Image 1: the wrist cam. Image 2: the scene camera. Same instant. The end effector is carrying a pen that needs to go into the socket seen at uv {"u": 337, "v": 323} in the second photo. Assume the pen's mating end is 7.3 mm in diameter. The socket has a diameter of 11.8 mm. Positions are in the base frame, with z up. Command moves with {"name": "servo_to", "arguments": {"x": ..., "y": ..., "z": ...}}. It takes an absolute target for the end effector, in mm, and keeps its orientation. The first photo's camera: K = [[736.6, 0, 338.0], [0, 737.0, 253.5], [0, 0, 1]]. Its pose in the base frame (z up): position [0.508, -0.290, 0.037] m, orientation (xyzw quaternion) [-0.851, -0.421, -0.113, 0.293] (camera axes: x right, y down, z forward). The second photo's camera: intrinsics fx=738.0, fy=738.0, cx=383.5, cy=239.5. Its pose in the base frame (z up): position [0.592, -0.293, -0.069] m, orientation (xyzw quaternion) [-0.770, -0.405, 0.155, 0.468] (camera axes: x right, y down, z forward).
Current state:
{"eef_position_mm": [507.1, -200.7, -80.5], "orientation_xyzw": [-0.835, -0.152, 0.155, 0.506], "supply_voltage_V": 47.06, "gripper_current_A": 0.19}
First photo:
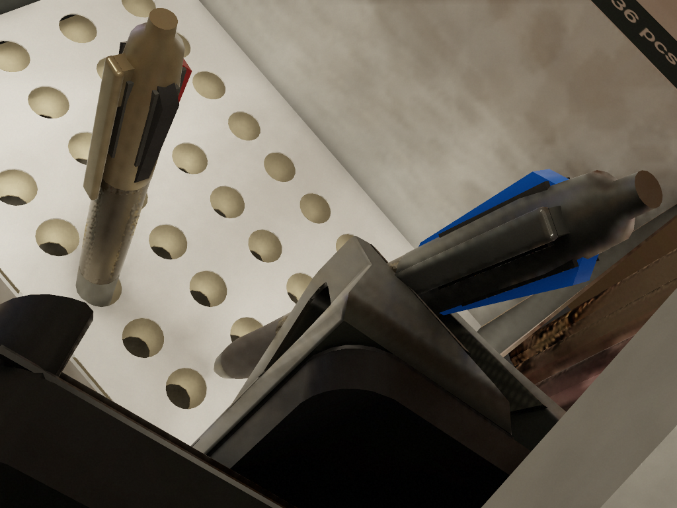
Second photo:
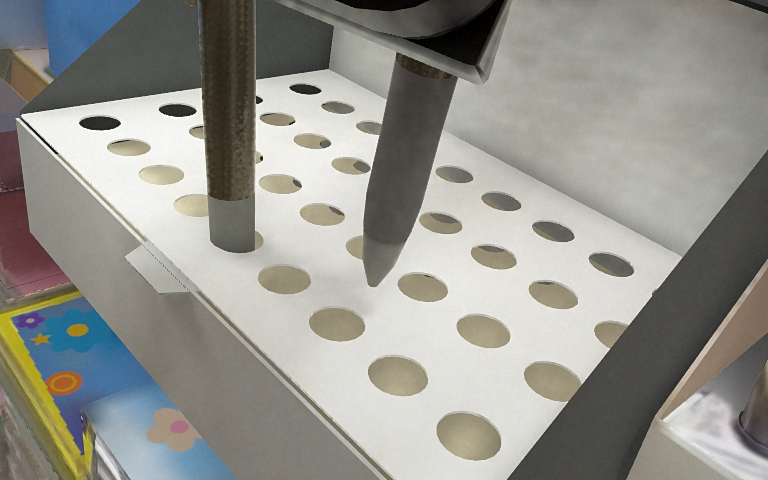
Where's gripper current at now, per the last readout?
0.19 A

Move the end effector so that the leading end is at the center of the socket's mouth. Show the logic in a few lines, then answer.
Now at [507.1, -200.7, -80.5]
Move by [-1.4, -7.0, -8.8]
x: 507.1 - 1.4 = 505.7
y: -200.7 - 7.0 = -207.7
z: -80.5 - 8.8 = -89.3
Answer: {"name": "servo_to", "arguments": {"x": 505.7, "y": -207.7, "z": -89.3}}
